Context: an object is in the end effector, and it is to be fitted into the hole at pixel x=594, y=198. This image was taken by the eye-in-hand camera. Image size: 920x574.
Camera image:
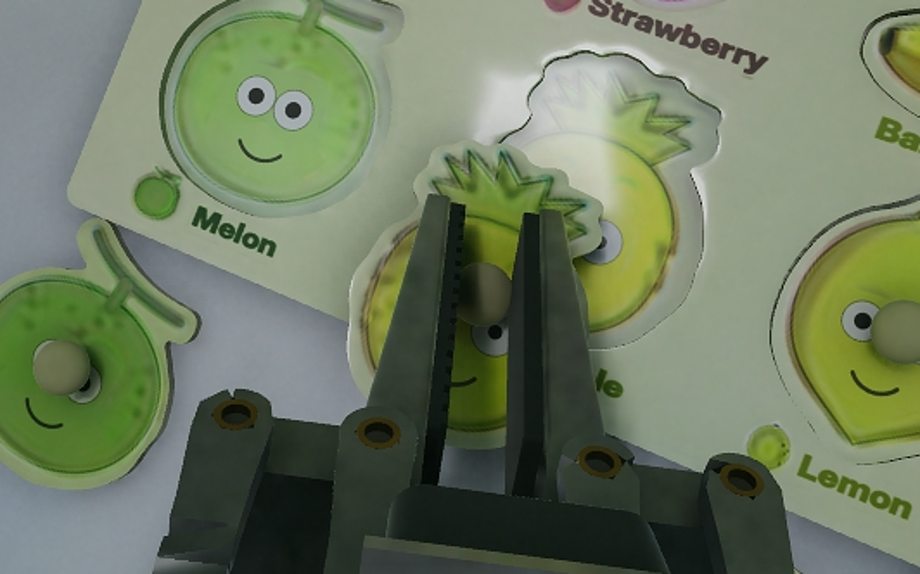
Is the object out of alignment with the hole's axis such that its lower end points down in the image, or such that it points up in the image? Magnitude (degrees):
5° down

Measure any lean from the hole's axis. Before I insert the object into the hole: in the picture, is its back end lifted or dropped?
Lifted

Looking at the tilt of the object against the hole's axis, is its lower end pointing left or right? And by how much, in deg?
11° left

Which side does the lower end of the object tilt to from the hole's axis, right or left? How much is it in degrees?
11° left

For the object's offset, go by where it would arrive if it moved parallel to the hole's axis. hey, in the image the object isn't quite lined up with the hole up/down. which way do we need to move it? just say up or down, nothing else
up

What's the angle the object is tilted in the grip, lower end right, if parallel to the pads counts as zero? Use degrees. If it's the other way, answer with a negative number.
-1
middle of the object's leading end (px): [476, 292]
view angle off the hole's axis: 5°
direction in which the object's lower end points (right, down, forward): [-0.04, 0.16, 0.99]
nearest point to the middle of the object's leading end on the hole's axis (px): [593, 193]
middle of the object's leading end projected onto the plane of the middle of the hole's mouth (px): [483, 292]
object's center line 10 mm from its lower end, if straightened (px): [470, 292]
